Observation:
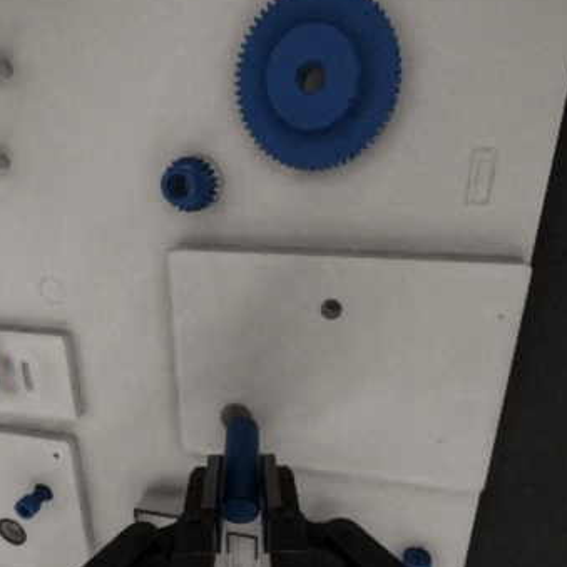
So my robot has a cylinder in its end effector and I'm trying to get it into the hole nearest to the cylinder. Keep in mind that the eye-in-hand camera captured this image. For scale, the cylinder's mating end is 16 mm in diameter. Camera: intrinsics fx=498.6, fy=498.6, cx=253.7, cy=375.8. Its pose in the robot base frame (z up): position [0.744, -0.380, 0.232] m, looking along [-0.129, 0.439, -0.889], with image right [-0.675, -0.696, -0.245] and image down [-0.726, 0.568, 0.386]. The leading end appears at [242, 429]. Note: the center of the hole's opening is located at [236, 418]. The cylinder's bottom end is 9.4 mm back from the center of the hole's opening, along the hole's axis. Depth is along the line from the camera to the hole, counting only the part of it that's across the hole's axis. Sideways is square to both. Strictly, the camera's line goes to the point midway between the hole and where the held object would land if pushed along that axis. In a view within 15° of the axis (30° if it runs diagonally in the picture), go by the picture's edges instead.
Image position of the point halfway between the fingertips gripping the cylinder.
[241, 481]

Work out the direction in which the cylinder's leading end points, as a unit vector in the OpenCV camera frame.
[0.00, -0.57, 0.82]

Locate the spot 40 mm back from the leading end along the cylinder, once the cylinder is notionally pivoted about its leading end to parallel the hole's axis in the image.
[216, 476]

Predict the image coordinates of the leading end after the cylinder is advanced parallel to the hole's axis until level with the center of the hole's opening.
[247, 420]

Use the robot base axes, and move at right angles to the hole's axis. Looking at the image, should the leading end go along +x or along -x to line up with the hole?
+x

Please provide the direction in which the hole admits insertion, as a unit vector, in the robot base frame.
[0.00, 0.00, -1.00]

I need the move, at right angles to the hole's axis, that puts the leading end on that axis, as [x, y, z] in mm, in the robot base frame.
[4.0, 3.8, 0.0]

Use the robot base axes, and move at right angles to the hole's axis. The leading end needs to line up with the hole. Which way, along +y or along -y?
+y

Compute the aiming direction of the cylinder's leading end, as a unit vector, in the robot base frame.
[0.31, 0.04, -0.95]

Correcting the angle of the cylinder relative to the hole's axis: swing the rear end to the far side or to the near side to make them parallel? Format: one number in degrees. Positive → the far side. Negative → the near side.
-3.9

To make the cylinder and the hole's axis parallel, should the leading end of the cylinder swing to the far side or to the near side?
far side

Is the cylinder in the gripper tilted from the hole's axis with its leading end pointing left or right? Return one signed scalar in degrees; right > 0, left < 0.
-17.9

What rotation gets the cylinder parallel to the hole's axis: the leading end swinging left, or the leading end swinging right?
right
